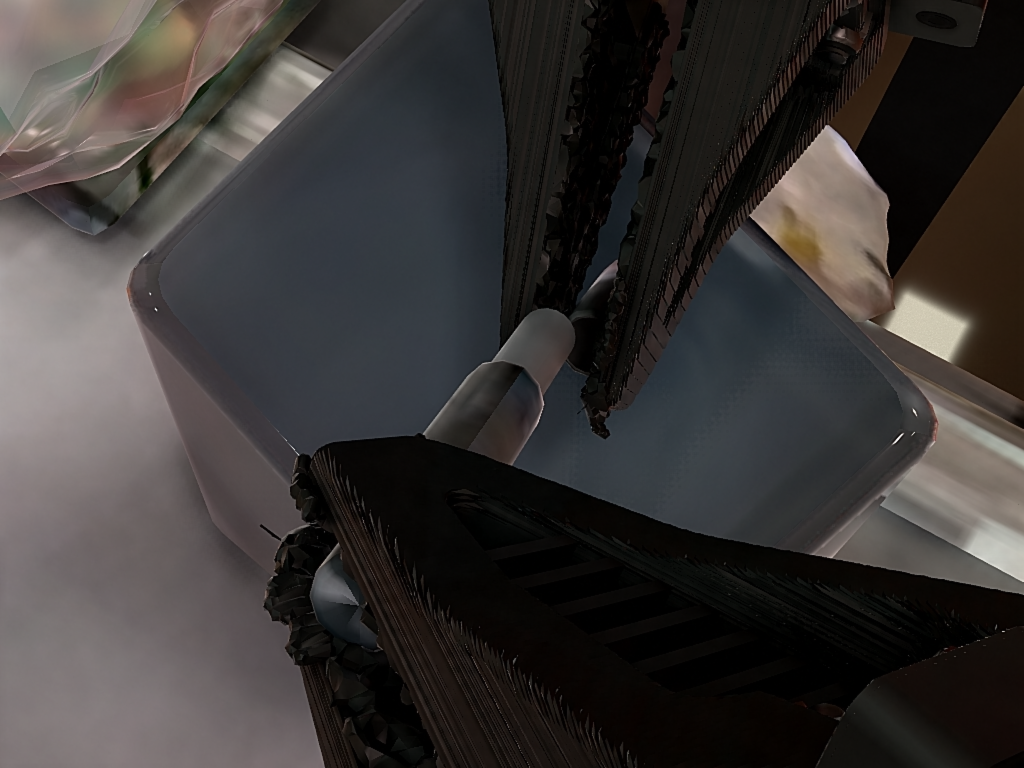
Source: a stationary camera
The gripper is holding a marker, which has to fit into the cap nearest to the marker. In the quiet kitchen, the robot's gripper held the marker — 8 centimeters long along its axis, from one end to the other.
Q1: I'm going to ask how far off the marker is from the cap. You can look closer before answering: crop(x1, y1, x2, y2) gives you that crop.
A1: crop(370, 140, 710, 480)
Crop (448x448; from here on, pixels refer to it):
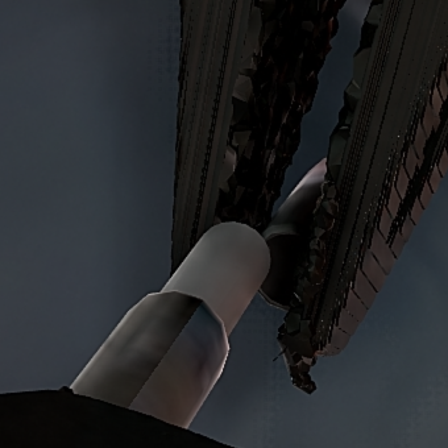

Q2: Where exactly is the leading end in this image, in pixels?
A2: (233, 257)

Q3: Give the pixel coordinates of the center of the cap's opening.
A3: (291, 270)

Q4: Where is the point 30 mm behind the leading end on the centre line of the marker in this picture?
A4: (161, 362)

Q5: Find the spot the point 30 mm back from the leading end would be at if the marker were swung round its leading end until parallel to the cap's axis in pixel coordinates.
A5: (141, 371)

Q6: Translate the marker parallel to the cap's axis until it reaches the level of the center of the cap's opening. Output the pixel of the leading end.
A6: (278, 201)

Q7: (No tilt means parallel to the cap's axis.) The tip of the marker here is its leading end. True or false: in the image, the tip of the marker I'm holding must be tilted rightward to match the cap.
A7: True

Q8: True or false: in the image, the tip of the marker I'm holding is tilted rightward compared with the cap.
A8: False

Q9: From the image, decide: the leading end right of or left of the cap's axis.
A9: Left

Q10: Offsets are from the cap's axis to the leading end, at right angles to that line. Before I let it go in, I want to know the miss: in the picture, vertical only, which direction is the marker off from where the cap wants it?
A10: Up

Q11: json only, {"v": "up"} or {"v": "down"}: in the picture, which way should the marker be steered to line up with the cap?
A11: {"v": "down"}

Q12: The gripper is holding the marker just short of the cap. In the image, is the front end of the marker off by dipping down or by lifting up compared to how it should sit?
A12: down

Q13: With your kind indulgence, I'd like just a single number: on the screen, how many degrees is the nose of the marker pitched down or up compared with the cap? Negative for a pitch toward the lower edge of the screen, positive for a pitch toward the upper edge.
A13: -2°
